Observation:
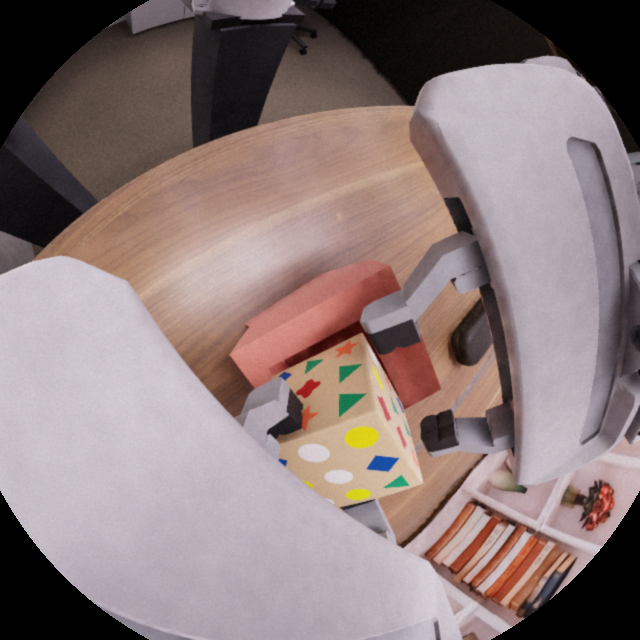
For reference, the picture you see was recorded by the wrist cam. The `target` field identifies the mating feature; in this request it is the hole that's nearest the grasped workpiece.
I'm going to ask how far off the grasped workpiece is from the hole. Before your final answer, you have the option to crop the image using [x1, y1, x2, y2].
[190, 250, 440, 500]
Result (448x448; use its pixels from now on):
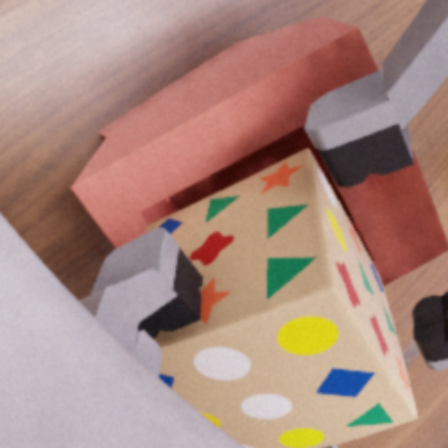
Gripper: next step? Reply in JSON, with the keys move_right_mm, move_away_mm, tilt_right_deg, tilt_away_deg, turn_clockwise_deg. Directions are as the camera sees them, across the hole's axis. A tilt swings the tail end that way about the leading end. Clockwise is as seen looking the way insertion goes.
{"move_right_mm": -0.7, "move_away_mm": -2.5, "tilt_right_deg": 6, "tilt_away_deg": -4, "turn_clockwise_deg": 1}
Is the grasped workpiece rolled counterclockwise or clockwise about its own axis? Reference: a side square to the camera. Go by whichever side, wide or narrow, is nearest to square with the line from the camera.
Counterclockwise
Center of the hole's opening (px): [264, 241]
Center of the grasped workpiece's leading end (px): [268, 254]
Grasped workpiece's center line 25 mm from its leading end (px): [268, 310]
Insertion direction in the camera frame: [-0.02, -0.30, 0.95]
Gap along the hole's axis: 4.5 mm
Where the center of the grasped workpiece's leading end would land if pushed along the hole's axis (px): [267, 247]
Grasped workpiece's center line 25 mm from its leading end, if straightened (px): [276, 305]
